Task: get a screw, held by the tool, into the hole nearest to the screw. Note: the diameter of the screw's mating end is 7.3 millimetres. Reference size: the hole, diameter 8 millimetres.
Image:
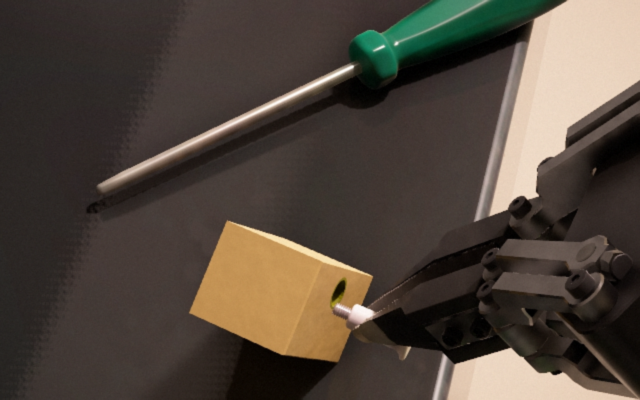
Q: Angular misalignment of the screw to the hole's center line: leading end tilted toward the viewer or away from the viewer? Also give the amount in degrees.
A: 13 deg toward

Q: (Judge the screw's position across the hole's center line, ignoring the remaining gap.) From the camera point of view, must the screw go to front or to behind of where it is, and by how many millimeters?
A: To behind, 10 mm

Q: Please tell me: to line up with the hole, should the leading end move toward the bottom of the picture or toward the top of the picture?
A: up
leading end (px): [333, 307]
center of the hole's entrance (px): [338, 293]
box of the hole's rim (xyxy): [331, 279, 345, 306]
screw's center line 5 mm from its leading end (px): [350, 315]
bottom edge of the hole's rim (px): [332, 306]
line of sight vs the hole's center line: 71 deg
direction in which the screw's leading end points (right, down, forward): [-0.91, -0.40, 0.14]
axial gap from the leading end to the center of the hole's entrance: 4 mm
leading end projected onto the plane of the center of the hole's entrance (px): [321, 302]
